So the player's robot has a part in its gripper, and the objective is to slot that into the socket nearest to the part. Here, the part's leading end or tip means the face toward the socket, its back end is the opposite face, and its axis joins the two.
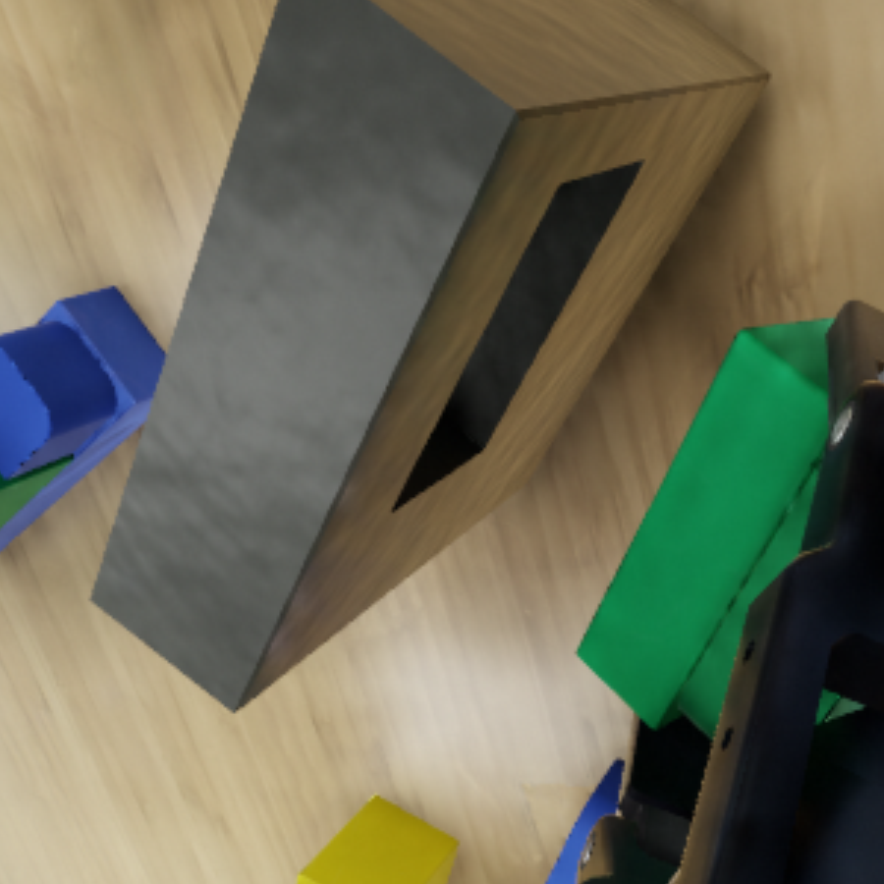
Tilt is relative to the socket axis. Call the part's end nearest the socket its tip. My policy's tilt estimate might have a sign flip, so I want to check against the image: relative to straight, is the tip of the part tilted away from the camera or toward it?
The tip is tilted away from the camera.
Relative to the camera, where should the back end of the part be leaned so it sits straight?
Away from the camera
